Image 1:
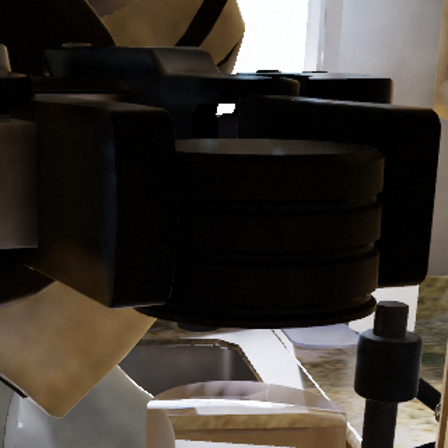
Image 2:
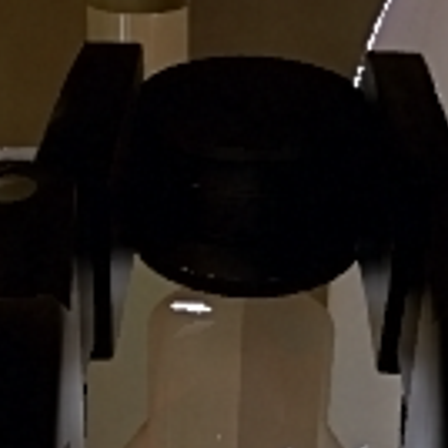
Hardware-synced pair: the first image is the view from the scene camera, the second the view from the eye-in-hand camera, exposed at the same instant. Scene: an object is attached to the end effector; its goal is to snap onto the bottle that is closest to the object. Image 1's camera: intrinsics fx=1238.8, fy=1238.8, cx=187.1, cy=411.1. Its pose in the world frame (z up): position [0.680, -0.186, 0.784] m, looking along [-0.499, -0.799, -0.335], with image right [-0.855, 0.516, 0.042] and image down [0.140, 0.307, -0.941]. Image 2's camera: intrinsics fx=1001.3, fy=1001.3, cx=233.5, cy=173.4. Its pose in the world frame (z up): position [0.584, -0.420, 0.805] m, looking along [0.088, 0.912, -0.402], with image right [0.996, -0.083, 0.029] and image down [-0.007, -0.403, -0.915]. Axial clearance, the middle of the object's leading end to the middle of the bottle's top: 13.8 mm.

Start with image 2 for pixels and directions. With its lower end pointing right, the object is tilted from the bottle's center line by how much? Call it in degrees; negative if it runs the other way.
0
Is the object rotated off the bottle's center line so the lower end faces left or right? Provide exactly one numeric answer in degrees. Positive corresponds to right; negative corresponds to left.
0
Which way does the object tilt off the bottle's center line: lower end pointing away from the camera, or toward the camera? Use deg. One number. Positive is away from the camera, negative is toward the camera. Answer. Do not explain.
4
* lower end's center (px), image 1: (252, 305)
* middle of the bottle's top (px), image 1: (246, 412)
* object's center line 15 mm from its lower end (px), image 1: (255, 179)
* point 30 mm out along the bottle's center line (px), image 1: (261, 170)
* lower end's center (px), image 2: (246, 232)
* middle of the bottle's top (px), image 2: (241, 324)
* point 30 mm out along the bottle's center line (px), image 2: (249, 114)
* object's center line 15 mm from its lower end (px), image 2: (250, 127)
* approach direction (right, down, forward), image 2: [-0.03, 0.92, 0.40]
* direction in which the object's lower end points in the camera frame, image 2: [-0.03, 0.88, 0.47]
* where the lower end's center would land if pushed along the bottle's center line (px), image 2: (242, 324)
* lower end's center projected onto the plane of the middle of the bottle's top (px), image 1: (245, 412)
